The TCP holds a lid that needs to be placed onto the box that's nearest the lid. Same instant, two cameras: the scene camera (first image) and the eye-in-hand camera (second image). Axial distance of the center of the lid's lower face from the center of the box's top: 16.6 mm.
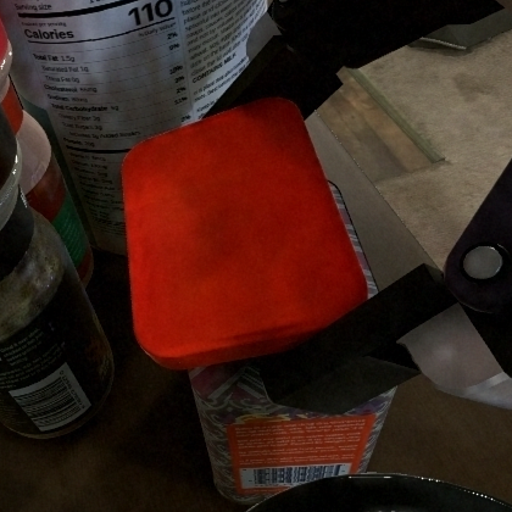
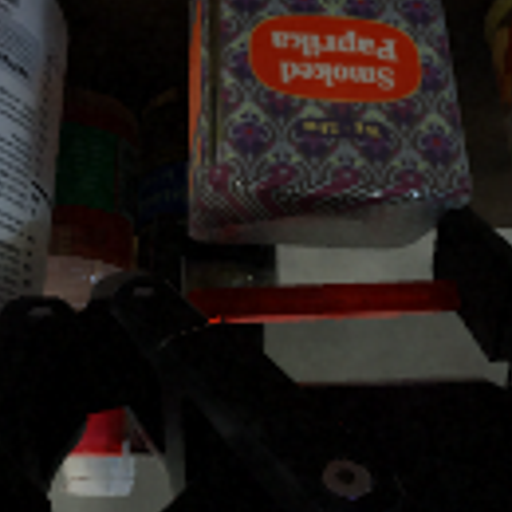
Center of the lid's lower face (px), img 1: [228, 231]
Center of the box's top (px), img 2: [319, 218]
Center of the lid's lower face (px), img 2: [307, 291]
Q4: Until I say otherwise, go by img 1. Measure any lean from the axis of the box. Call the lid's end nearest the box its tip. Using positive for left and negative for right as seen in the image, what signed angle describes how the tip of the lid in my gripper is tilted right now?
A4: -9.4°
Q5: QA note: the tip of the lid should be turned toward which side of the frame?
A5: Left
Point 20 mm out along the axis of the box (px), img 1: [269, 220]
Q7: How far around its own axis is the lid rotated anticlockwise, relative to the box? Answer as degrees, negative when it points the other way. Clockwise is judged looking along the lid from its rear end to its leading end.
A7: -0.4
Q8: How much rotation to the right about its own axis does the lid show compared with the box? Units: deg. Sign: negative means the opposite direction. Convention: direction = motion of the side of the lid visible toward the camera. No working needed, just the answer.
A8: -0.4
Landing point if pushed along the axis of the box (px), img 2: [303, 229]
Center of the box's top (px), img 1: [270, 274]
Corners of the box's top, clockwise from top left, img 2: [202, 175], [486, 187], [408, 250], [187, 242]
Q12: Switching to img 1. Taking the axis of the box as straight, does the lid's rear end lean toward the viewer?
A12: Yes
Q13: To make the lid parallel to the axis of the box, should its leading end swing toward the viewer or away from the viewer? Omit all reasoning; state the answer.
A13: Toward
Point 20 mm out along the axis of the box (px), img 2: [324, 295]
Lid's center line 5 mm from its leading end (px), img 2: [308, 311]
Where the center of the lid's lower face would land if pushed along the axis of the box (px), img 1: [232, 274]
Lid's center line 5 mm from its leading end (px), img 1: [222, 218]
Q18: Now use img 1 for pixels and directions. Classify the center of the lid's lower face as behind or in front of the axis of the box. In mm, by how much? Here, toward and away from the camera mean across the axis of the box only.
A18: 0 mm
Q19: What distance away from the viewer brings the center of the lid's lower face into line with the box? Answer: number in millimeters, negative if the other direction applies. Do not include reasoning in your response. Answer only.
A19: 0
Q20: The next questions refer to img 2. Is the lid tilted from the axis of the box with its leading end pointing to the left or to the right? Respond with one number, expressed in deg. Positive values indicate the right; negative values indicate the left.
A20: -0.7
